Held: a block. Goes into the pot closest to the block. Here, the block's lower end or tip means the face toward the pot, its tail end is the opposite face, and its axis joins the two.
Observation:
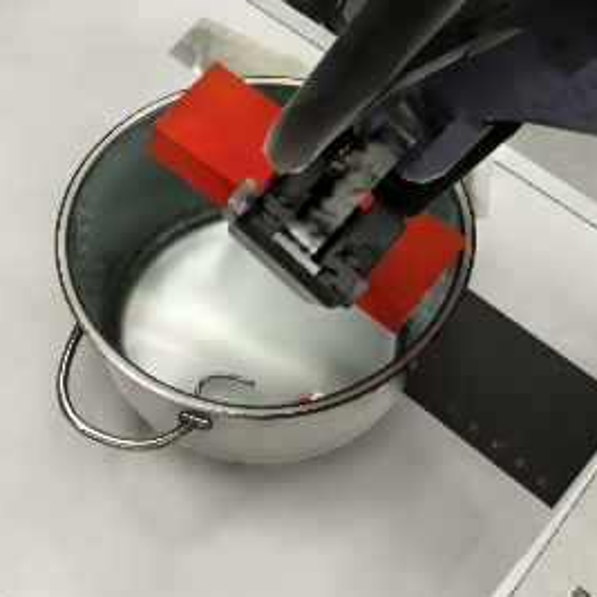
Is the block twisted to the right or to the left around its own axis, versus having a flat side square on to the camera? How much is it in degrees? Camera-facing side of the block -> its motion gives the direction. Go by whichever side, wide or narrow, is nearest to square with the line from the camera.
left, 15°
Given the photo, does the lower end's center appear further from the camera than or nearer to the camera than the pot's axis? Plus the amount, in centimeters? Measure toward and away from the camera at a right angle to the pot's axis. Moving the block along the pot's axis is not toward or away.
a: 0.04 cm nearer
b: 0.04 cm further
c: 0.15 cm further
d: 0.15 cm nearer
c
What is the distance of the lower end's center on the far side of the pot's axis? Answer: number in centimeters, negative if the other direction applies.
+0.15
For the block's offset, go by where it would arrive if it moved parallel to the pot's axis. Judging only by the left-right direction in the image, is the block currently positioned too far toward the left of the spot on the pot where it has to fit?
No
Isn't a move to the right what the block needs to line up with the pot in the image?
No
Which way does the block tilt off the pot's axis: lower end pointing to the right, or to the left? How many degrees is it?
left, 9°
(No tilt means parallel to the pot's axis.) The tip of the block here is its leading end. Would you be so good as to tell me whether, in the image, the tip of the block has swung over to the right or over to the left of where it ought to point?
It has swung 9° over to the left.
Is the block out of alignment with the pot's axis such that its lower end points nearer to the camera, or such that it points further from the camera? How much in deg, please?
further, 6°
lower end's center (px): [298, 208]
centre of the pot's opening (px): [265, 232]
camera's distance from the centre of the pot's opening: 36.0 cm
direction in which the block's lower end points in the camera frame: [-0.12, 0.35, 0.93]
